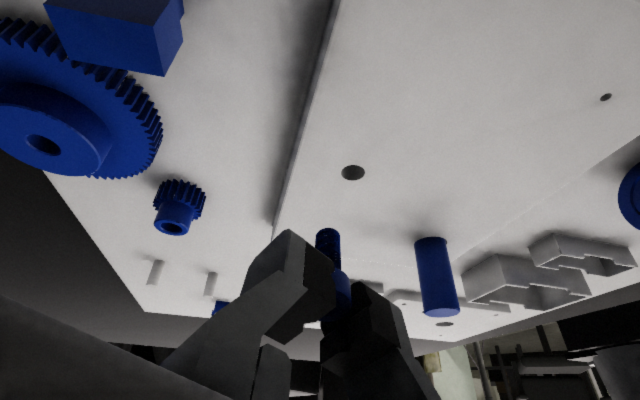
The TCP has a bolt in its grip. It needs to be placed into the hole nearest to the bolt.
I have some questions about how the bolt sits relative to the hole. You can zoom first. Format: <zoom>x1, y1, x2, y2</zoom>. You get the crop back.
<zoom>250, 140, 400, 290</zoom>
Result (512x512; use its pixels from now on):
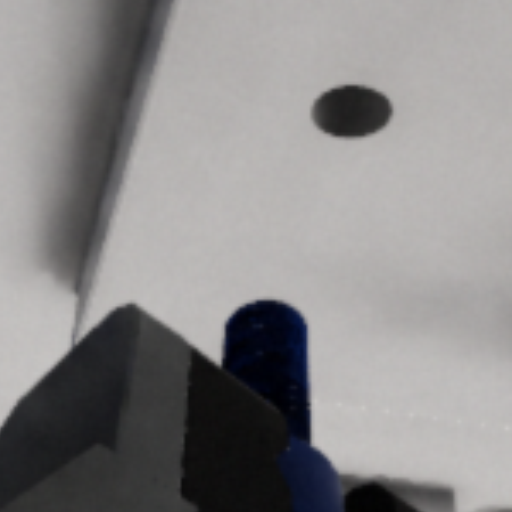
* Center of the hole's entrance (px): (351, 113)
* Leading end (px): (266, 331)
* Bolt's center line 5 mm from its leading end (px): (265, 364)
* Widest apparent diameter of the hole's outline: 80 px
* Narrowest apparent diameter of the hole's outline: 51 px
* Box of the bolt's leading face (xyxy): [224, 297, 307, 363]
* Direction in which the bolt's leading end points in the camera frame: [0.03, -0.52, 0.85]
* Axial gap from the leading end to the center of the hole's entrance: 29.0 mm
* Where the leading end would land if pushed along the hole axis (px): (271, 102)
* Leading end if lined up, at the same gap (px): (358, 341)

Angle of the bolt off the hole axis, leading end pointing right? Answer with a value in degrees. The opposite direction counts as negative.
-1

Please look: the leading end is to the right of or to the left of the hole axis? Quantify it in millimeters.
9.0 mm left

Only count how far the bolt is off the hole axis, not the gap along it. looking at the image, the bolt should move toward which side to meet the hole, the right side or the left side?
the right side

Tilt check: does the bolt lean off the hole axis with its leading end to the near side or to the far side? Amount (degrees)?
23° to the far side

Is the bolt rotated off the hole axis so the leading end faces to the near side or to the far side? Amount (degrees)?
23° to the far side
